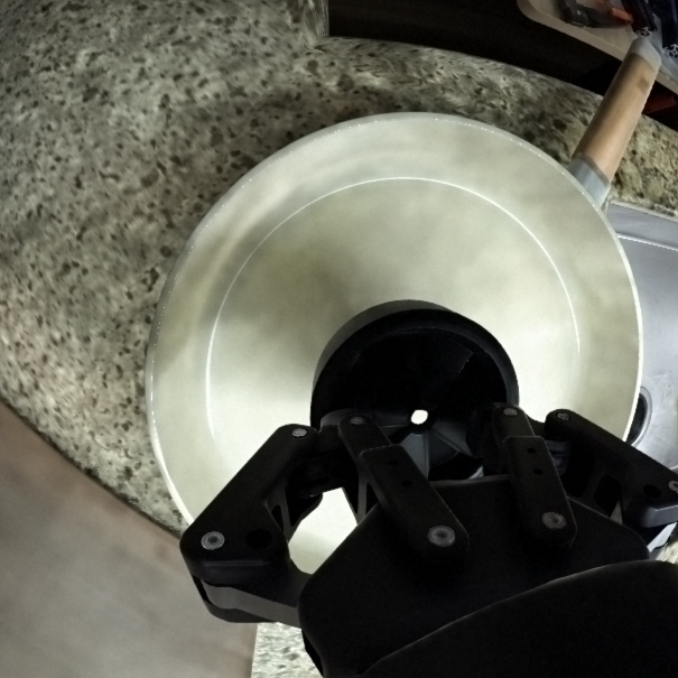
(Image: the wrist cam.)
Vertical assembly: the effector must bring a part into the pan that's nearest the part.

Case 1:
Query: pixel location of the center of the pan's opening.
(448, 412)
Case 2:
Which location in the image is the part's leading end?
(406, 393)
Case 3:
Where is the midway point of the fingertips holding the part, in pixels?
(407, 392)
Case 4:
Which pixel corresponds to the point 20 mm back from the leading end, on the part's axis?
(415, 410)
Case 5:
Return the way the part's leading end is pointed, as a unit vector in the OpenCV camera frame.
[-0.05, -0.28, 0.96]
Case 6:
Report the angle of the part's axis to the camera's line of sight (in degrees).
22.9
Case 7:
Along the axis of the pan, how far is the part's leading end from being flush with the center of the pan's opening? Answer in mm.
4.8 mm
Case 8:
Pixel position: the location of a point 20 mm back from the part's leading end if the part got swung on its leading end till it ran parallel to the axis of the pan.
(420, 408)
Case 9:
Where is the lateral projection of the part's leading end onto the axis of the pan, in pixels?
(452, 416)
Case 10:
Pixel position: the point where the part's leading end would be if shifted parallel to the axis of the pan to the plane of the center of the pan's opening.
(403, 390)
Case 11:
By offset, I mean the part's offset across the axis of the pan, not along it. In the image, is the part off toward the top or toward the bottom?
Top
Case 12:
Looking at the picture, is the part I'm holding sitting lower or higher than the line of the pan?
higher
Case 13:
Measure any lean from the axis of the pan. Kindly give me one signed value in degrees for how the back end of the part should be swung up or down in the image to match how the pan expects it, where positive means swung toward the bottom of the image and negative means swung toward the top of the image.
-2.2°
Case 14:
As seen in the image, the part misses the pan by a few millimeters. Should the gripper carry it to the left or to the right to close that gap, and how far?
To the right, 24.1 mm
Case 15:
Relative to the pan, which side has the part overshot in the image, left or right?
Left
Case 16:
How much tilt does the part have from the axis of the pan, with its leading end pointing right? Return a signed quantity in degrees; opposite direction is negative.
6.1
